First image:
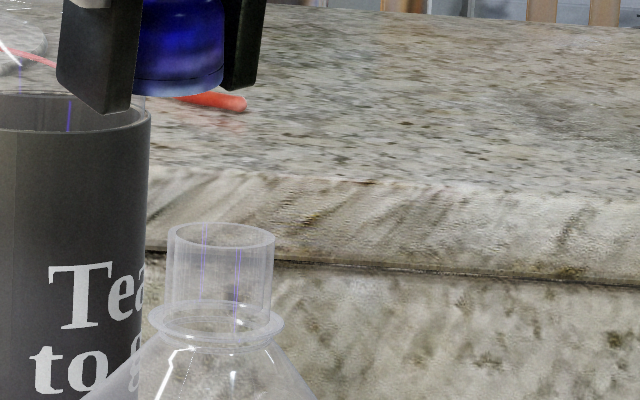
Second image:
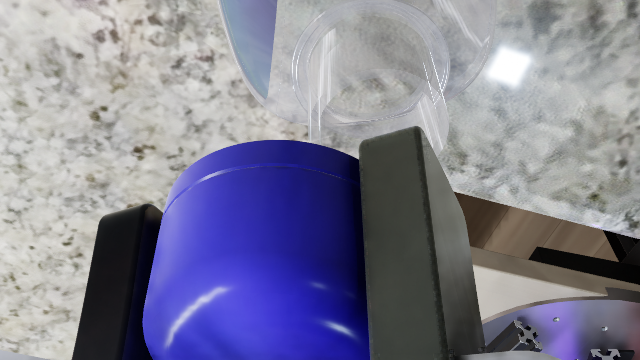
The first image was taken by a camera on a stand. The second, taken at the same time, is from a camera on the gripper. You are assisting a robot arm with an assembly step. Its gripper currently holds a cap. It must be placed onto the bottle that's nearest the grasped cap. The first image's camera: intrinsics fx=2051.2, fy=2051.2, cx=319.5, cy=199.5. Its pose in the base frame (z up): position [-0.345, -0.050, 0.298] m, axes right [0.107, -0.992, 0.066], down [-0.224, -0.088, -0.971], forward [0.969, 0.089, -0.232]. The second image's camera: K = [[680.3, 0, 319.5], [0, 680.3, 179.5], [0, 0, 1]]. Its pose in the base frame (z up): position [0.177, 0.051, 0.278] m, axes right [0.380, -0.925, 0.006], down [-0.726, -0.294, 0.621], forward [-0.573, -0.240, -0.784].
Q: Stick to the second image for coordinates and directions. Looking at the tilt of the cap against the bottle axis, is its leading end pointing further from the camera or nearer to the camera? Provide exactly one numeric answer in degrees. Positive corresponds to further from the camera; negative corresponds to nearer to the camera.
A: -8
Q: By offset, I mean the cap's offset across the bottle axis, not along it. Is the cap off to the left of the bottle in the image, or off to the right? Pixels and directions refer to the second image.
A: It's off to the left.
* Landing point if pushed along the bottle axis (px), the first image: (150, 224)
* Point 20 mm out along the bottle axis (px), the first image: (226, 151)
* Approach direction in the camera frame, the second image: [-0.01, -0.62, 0.78]
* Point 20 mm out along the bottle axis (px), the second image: (387, 203)
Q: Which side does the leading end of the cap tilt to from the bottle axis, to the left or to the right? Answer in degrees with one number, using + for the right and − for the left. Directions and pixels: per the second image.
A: +3
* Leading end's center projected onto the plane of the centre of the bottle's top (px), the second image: (292, 83)
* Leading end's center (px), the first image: (157, 75)
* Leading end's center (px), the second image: (285, 224)
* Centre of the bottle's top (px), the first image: (221, 234)
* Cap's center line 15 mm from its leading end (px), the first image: (159, 14)
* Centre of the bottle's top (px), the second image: (378, 131)
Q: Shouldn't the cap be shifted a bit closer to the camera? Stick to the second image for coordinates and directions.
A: No
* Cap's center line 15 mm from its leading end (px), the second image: (276, 327)
